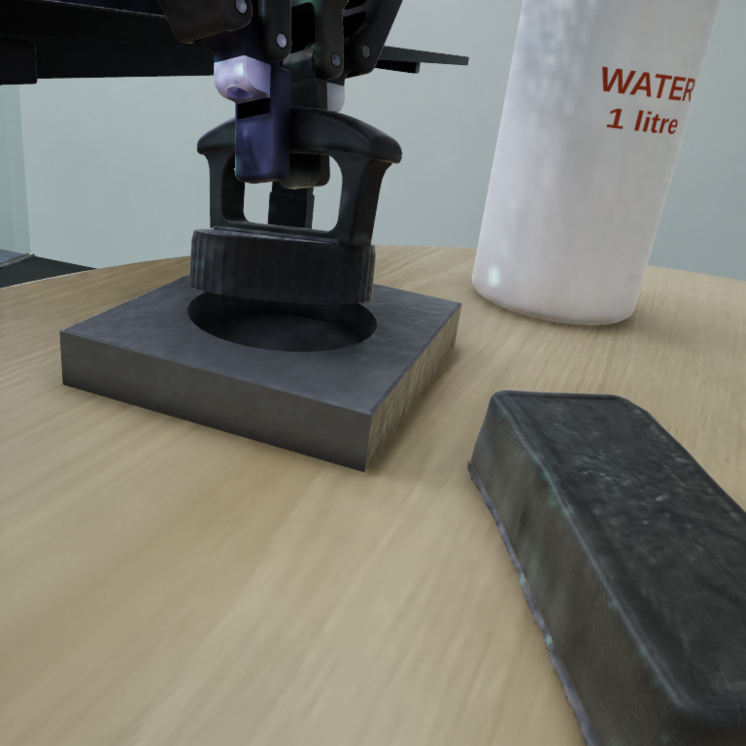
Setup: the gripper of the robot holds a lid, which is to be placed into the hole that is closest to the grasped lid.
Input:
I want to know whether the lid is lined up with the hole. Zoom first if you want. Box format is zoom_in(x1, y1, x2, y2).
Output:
zoom_in(60, 50, 400, 390)
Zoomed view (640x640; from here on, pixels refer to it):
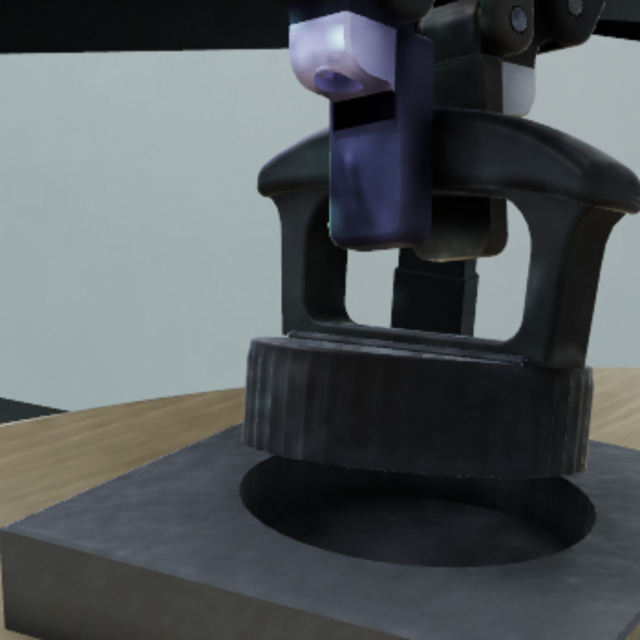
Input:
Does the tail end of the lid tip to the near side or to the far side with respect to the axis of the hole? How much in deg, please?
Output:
Far side, 13°
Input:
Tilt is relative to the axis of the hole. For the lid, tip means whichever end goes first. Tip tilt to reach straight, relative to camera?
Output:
13° away from the camera.
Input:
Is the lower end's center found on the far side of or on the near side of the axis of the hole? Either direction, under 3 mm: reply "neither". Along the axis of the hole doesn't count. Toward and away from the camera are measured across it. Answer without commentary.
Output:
neither
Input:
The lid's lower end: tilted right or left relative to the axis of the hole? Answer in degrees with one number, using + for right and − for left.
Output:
+1
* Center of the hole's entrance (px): [421, 496]
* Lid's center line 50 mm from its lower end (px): [432, 200]
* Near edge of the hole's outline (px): [416, 566]
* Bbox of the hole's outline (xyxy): [239, 439, 596, 567]
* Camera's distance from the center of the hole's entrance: 29.0 cm
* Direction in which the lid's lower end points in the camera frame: [-0.09, 0.98, 0.20]
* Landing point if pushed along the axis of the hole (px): [414, 497]
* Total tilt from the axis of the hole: 13°
